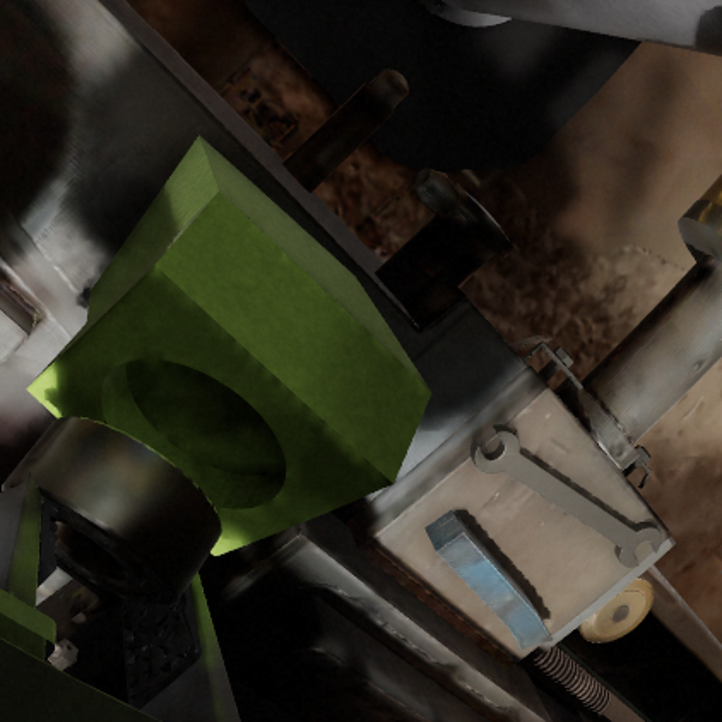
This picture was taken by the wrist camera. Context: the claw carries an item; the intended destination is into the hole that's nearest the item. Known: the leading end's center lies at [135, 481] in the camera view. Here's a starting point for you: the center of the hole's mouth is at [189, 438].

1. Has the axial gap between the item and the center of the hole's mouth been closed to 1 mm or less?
no
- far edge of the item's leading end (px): [117, 507]
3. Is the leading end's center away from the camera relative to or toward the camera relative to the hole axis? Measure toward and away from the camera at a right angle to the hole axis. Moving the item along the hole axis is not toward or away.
toward
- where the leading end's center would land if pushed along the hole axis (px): [178, 421]
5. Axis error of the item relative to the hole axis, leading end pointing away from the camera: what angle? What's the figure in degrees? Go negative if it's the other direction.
-10
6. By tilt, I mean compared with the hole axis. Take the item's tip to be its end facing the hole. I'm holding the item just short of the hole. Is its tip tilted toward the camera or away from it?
Toward the camera.
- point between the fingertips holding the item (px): [87, 542]
